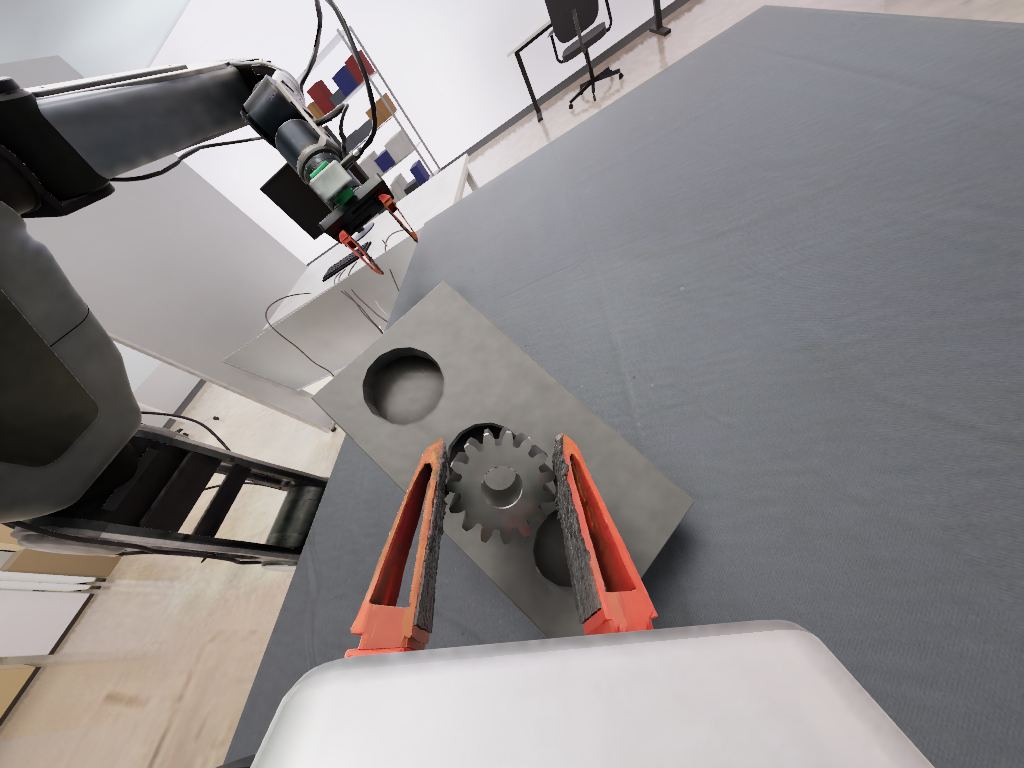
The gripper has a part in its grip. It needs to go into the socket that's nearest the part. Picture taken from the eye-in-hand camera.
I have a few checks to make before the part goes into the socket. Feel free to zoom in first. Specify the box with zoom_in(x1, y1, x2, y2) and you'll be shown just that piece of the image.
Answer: zoom_in(410, 390, 580, 560)
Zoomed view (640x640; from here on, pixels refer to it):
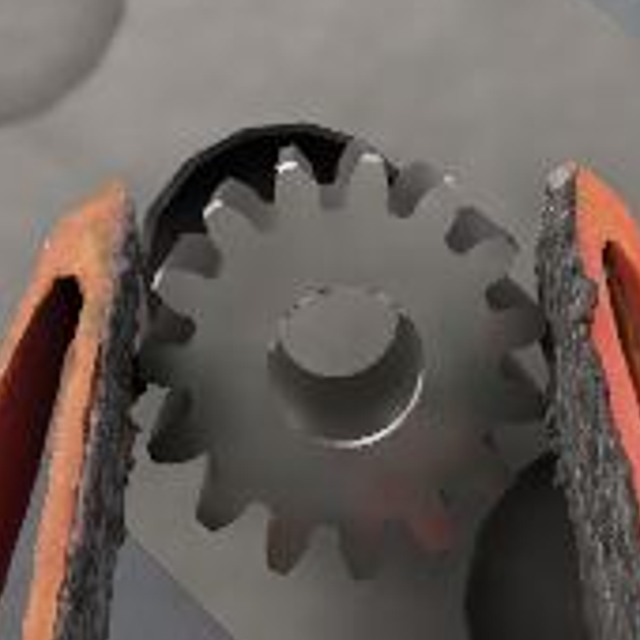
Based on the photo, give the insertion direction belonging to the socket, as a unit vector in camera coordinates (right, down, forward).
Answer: [-0.06, 0.23, 0.97]
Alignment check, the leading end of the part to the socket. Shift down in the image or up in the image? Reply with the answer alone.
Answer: up
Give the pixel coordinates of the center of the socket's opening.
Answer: (287, 279)
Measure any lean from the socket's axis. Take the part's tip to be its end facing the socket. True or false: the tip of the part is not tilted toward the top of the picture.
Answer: False
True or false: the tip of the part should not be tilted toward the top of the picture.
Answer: True
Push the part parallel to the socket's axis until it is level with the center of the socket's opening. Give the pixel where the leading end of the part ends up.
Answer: (331, 300)
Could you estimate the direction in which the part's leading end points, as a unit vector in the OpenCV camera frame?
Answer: [-0.08, 0.08, 0.99]
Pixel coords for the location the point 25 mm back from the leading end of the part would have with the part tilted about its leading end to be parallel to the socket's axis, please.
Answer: (342, 326)
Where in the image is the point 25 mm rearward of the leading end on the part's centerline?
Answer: (346, 365)
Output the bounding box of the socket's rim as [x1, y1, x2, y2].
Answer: [130, 123, 441, 445]
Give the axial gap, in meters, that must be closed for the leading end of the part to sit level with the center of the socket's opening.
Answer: Hard to tell when looking along the axis: probably 0.025 to 0.044 m. A look from the side would help.
